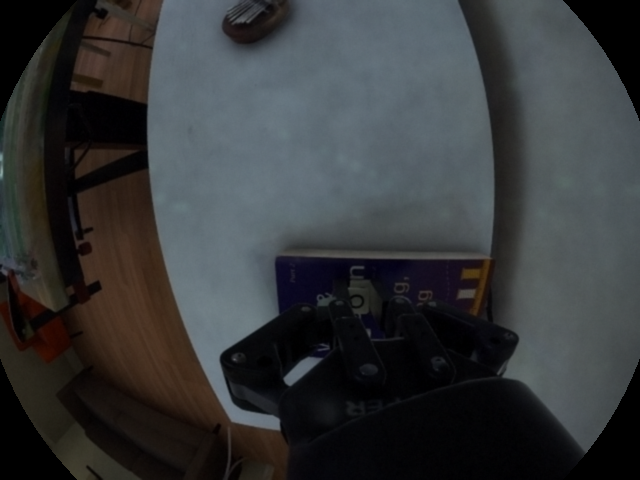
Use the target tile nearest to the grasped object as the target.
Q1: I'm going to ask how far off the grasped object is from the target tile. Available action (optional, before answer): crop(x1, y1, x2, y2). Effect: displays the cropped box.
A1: crop(320, 250, 420, 350)
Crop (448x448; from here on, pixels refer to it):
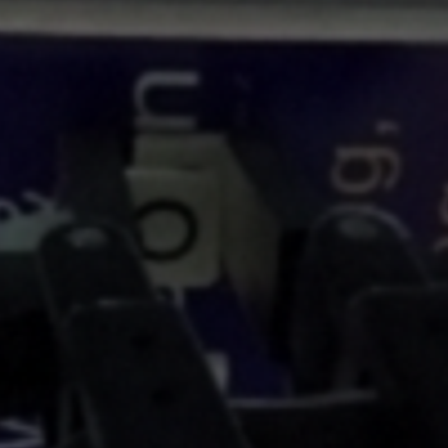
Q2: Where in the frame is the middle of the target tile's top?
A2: [188, 192]
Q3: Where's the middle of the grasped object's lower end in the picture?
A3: [159, 225]
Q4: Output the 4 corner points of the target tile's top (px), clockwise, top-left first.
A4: [135, 141], [248, 143], [239, 241], [130, 239]
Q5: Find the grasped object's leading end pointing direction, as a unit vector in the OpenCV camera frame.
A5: [-0.01, 0.03, 1.00]
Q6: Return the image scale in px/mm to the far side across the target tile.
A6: 5.0
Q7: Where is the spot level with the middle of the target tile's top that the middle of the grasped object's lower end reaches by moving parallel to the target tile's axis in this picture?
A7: [157, 199]
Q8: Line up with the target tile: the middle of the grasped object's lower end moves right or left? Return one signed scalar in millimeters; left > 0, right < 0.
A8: -5.6
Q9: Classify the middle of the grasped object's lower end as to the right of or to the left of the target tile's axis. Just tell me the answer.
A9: Left
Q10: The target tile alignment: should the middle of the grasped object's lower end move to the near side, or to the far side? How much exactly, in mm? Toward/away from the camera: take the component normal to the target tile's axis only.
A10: 0.6 mm to the near side
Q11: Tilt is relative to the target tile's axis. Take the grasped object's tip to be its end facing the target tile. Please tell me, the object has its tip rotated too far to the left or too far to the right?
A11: Too far to the left.
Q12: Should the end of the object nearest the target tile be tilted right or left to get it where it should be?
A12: right
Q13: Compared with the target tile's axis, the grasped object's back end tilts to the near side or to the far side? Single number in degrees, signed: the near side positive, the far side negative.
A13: 16
